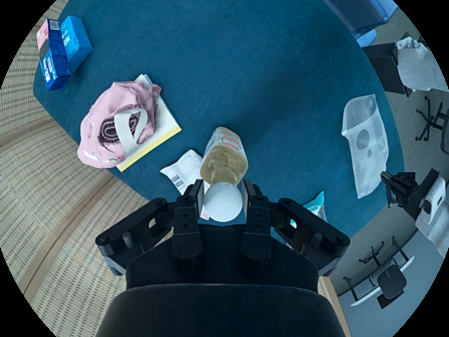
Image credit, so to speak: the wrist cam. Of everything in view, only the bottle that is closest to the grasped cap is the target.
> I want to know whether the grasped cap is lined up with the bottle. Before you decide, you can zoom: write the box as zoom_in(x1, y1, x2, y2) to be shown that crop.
zoom_in(170, 150, 270, 250)
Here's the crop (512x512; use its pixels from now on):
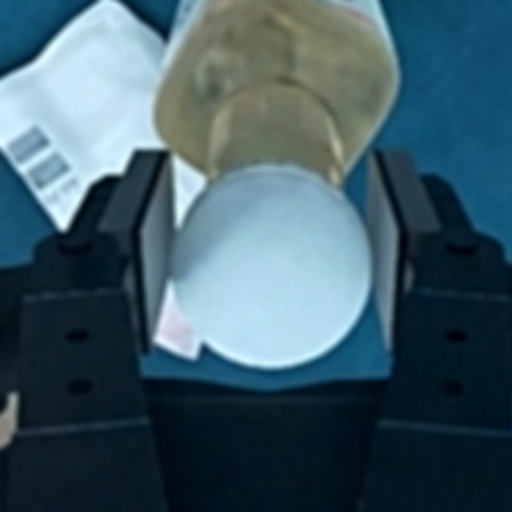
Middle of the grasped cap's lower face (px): (271, 255)
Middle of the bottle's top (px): (274, 185)
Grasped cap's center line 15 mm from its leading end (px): (270, 267)
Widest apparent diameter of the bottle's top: 140 px
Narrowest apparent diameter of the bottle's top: 118 px
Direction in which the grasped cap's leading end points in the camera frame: [0.00, 0.05, 1.00]
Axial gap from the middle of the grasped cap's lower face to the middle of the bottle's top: 29 mm
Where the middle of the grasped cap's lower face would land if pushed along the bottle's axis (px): (271, 179)
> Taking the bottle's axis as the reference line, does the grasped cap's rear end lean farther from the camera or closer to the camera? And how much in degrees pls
Closer, 29°
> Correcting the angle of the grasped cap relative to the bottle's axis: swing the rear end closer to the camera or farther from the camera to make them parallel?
Farther
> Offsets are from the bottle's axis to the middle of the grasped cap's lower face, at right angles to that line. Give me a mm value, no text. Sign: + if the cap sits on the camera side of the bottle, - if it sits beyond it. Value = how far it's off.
1
